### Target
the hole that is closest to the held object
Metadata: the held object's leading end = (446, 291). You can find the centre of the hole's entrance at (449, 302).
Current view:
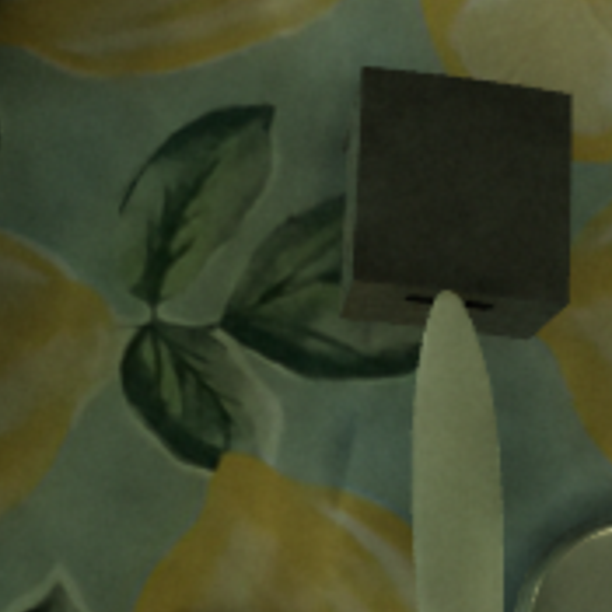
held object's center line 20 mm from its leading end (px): (454, 430)
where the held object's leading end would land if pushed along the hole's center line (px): (447, 283)
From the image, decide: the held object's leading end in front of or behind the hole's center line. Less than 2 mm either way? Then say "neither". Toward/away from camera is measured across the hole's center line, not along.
in front
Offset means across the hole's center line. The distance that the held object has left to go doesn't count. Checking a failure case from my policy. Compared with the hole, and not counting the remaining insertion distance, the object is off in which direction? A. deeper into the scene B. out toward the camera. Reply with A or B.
B
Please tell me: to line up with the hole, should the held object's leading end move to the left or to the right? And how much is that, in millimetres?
0.4 mm right
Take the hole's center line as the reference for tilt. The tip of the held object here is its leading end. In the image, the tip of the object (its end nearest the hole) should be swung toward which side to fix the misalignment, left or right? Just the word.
right
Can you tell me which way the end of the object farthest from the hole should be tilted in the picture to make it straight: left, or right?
Left
